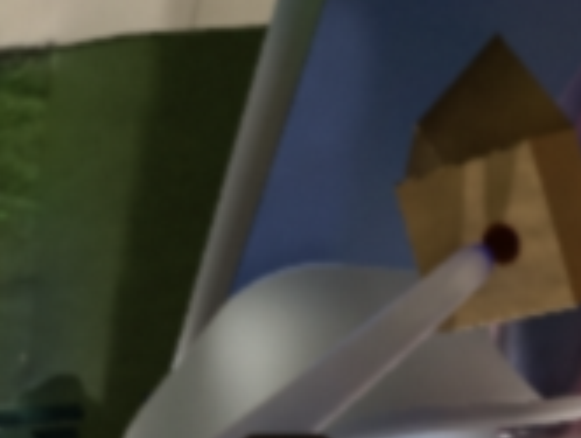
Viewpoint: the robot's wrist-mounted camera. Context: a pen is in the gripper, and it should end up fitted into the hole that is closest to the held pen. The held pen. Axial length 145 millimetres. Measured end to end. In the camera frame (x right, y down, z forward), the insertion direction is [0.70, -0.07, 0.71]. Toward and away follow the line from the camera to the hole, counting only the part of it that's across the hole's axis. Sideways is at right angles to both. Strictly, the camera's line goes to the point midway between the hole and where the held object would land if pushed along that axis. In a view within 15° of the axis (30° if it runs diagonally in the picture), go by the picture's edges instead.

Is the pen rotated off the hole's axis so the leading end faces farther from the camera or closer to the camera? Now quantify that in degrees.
farther, 4.7 degrees
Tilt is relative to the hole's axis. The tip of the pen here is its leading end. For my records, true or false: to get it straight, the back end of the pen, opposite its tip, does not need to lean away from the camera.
False
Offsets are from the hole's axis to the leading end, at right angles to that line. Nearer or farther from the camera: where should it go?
nearer
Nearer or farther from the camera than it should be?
farther
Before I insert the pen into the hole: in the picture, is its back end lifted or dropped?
Dropped
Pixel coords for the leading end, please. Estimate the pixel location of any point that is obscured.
[480, 257]
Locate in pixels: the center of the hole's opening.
[501, 243]
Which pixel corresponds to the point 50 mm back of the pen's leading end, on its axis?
[375, 347]
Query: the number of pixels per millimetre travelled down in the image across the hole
4.4
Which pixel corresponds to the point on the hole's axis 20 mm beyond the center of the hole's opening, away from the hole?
[454, 263]
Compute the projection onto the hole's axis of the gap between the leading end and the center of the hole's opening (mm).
2.3 mm
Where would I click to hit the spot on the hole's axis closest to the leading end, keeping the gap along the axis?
[495, 246]
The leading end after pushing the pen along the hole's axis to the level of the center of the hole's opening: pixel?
[486, 255]
